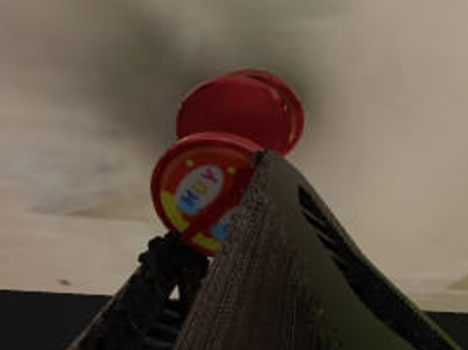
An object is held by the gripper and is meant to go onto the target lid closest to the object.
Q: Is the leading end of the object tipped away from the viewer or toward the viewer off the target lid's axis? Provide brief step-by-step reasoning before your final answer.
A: Leading end at (222, 200)
10 mm back along its center line: (213, 217)
If it were straight, that would be at (220, 223)
The difference has a component of 3.8 px toward the viewer
At about 1.98 px/mm, that's 3.8 / 1.98 = 1.9 mm
Its tail end leans asin(1.9 / 10) = 11° that way, so its leading end points away from the viewer
Answer: Away
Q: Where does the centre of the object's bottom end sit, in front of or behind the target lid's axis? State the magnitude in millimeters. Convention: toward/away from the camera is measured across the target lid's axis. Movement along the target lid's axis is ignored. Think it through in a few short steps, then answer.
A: Leading end at (222, 200), target lid at (233, 135)
Gap along the axis ≈ 37.4 mm
Pushed straight on, it lands at (228, 139)
Its miss has a component of 4.5 px away from the viewer
Scale that way ≈ 1.91 px/mm
Offset = 4.5 / 1.91 = 2.4 mm
Answer: Behind, 2.4 mm
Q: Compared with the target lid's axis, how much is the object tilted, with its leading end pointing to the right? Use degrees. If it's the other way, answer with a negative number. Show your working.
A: Leading end at (222, 200)
10 mm back along its center line: (213, 217)
If it were straight, that would be at (220, 223)
The difference has a component of 6.9 px to the left
At about 3.14 px/mm, that's 6.9 / 3.14 = 2.2 mm
Its tail end leans asin(2.2 / 10) = 13° that way, so its leading end points to the right
Answer: 13
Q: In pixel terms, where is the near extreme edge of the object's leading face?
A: (231, 133)
